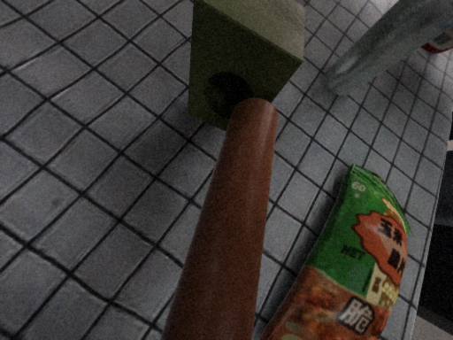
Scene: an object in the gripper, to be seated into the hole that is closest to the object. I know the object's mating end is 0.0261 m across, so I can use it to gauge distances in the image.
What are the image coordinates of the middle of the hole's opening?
[228, 99]
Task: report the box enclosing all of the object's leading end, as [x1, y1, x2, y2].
[232, 96, 278, 133]
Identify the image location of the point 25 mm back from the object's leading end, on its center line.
[246, 153]
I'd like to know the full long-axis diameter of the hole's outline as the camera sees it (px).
52
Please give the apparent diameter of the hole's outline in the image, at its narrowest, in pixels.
44
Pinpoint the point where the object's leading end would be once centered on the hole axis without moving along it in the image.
[225, 108]
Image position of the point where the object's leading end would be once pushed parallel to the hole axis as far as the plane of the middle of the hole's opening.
[256, 108]
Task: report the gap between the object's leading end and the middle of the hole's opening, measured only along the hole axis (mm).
8
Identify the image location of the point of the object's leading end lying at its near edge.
[262, 97]
